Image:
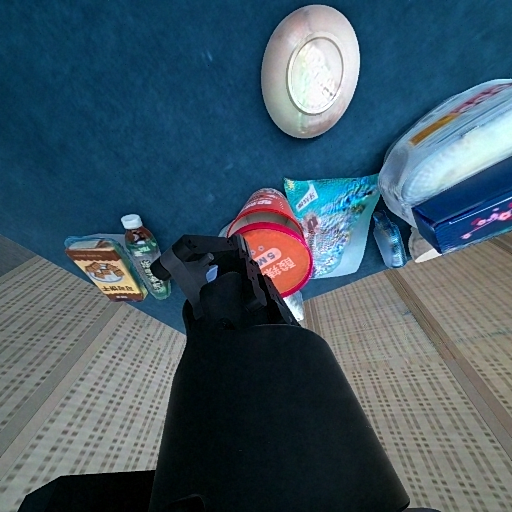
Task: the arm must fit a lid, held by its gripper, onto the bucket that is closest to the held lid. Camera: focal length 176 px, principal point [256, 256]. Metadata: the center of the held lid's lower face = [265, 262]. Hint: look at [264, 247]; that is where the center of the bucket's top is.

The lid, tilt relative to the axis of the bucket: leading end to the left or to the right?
Left
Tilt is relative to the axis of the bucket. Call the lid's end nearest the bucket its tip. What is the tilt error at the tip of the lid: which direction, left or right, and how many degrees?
Left, 7°
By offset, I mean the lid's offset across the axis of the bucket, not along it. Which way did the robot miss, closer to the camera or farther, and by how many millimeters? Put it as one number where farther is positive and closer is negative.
+7.9 mm
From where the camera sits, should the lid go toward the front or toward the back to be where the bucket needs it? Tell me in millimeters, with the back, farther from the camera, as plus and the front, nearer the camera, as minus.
-7.9 mm
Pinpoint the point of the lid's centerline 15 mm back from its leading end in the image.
[266, 270]
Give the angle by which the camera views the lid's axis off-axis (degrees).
41 deg
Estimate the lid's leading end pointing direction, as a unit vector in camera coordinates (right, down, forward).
[-0.05, -0.62, 0.78]
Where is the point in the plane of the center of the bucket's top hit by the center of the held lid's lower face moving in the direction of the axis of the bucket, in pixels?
[266, 251]
